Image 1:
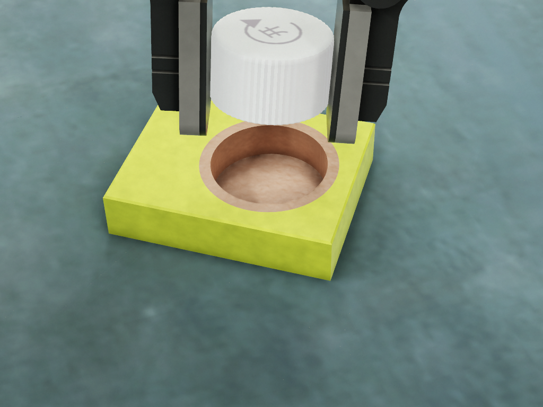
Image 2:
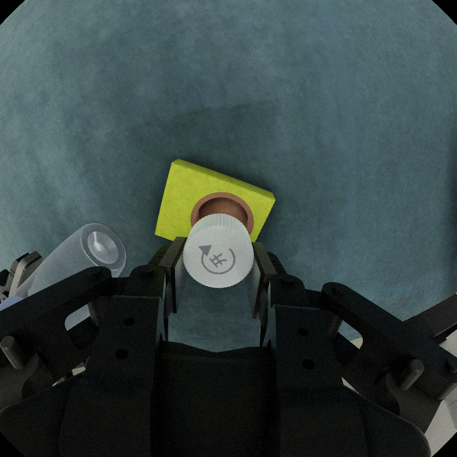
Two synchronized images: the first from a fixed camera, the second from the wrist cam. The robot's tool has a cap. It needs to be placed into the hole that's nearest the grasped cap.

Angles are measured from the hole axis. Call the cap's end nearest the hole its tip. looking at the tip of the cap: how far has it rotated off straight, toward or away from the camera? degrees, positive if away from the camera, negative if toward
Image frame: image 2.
+10°
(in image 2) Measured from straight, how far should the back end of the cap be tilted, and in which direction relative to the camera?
10°, away from the camera
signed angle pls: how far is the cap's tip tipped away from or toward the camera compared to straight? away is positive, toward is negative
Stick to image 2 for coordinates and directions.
+10°
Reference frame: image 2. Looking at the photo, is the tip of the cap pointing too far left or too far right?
It's pointing too far left.
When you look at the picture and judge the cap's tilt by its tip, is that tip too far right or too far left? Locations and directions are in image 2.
The tip is too far left.
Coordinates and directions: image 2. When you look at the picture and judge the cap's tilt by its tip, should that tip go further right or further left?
The tip should go further right.
